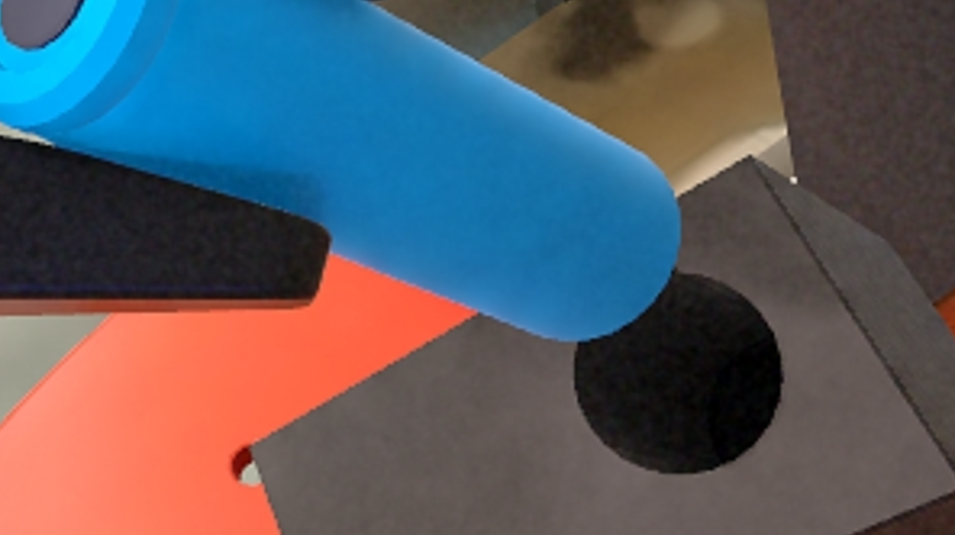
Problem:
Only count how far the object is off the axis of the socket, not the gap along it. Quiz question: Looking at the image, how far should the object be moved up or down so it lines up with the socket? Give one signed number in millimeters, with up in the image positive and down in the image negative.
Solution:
-6 mm
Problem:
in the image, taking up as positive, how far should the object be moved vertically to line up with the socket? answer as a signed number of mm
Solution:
-6 mm
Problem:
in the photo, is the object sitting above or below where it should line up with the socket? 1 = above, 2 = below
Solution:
1
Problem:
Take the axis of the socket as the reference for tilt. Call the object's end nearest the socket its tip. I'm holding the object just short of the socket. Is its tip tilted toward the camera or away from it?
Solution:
Toward the camera.
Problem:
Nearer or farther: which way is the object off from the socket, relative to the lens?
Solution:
Nearer
